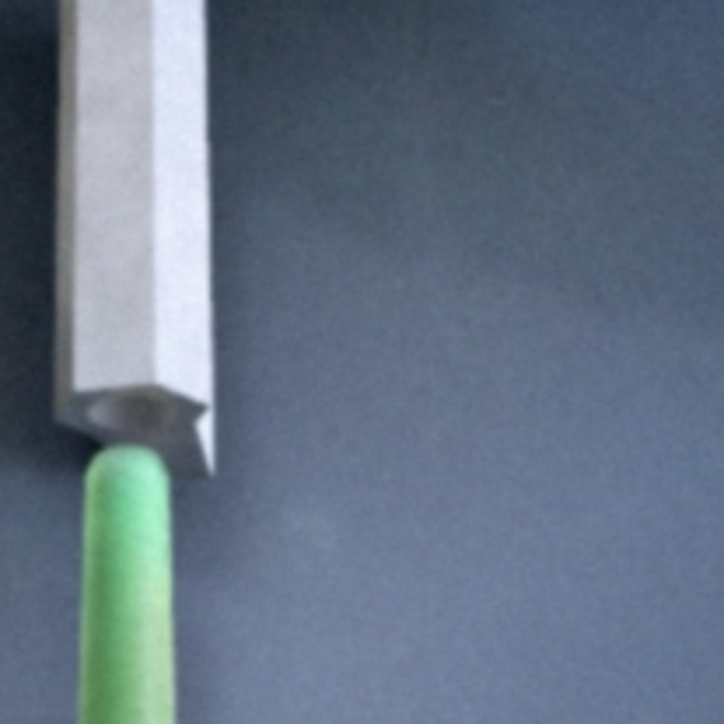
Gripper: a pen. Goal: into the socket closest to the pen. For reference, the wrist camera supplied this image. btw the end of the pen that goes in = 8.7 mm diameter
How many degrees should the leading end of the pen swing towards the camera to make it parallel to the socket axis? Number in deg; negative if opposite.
10
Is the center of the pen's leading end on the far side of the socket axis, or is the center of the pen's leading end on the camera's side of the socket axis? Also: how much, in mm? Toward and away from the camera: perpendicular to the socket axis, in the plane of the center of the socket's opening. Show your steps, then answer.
Leading end at [127, 458], socket at [132, 413]
Gap along the axis ≈ 6.1 mm
Pushed straight in, it lands at [127, 401]
Its miss has a component of 12.0 px towards the camera
Scale that way ≈ 3.8 px/mm
Offset = 12.0 / 3.8 = 3.2 mm
Answer: Camera's side, 3.2 mm
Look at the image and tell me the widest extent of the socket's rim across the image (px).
91 px
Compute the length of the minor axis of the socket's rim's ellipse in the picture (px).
34 px
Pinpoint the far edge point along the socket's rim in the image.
[132, 430]
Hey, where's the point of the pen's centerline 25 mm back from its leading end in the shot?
[126, 692]
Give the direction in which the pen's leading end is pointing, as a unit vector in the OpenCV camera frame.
[-0.06, -0.86, 0.51]
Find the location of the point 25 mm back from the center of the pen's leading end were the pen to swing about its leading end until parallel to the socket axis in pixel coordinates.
[128, 707]
